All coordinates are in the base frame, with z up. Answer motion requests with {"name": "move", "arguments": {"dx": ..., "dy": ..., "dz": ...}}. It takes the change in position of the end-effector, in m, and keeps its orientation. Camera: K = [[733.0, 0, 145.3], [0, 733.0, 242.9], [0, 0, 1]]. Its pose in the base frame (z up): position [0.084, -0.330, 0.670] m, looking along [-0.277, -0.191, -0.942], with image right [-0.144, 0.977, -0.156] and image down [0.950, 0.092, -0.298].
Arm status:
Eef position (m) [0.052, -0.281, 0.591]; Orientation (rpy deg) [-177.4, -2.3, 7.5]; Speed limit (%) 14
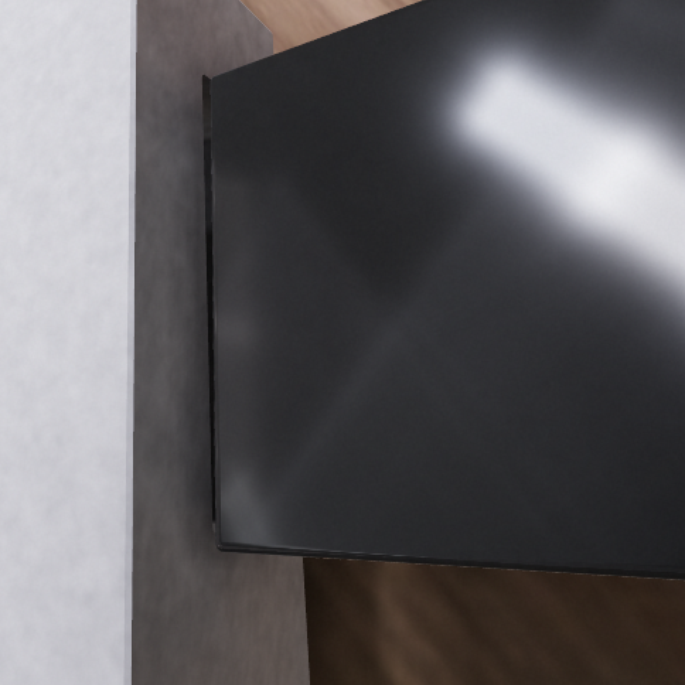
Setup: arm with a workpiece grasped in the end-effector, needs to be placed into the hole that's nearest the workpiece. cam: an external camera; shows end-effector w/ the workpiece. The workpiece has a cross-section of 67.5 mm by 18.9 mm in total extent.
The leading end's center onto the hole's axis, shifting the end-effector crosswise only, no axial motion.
{"name": "move", "arguments": {"dx": -0.004, "dy": 0.003, "dz": -0.008}}

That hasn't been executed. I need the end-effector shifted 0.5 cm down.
{"name": "move", "arguments": {"dx": 0.000, "dy": 0.000, "dz": -0.005}}
